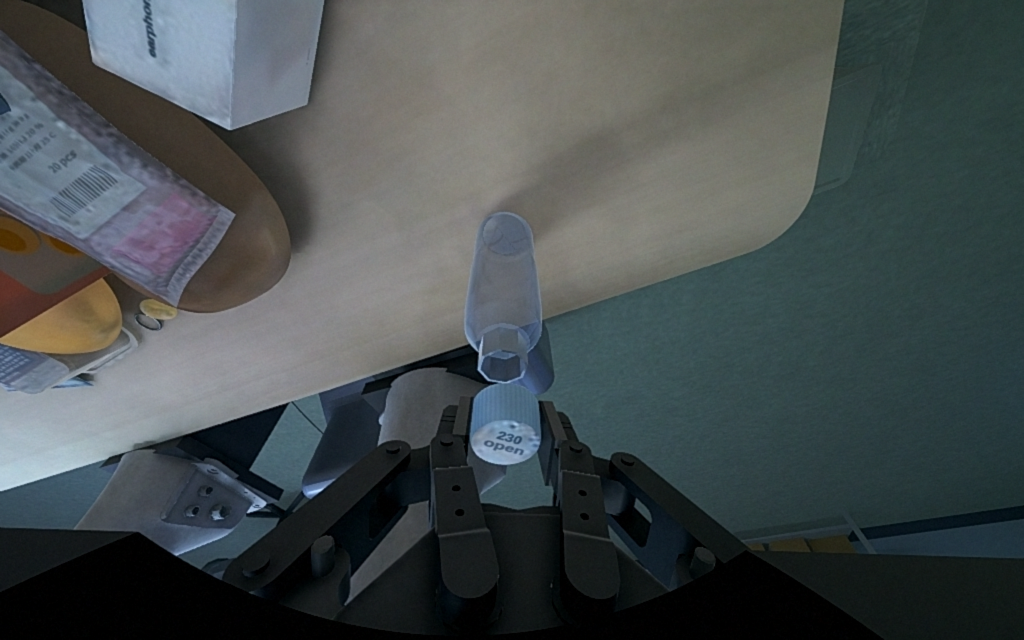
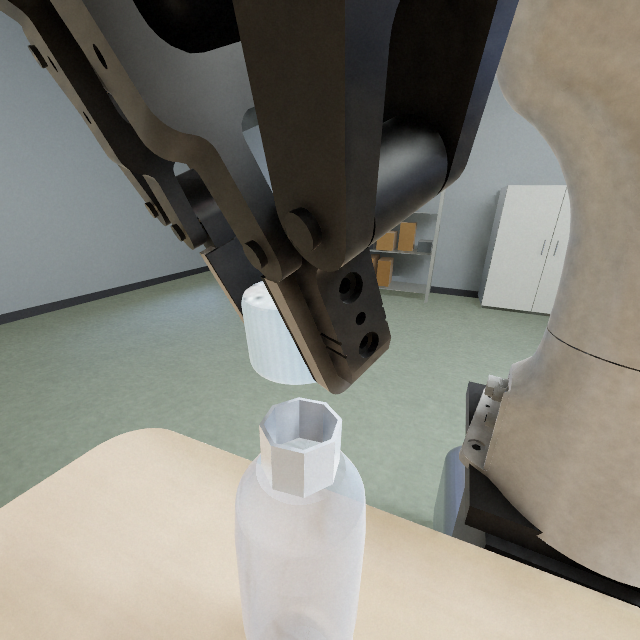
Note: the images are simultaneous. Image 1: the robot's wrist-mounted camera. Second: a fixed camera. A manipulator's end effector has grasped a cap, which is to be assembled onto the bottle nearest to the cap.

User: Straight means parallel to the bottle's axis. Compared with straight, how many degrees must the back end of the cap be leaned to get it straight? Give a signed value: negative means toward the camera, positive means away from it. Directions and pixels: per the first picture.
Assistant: +7°
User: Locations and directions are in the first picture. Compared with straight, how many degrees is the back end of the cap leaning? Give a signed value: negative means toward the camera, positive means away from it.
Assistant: -7°
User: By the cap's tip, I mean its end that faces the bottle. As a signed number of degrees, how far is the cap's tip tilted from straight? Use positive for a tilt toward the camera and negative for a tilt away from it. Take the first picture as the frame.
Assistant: -7°
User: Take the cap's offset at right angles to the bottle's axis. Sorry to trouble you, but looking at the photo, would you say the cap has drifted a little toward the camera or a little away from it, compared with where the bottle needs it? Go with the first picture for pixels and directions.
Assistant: away
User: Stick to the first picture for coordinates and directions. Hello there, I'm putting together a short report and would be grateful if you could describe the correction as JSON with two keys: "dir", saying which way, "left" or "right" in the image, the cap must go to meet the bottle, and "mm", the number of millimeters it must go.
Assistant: {"dir": "left", "mm": 1.6}
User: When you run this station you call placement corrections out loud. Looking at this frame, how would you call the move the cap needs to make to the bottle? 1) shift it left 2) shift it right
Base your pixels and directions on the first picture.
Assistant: 1
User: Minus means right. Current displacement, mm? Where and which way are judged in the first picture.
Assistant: -1.6 mm
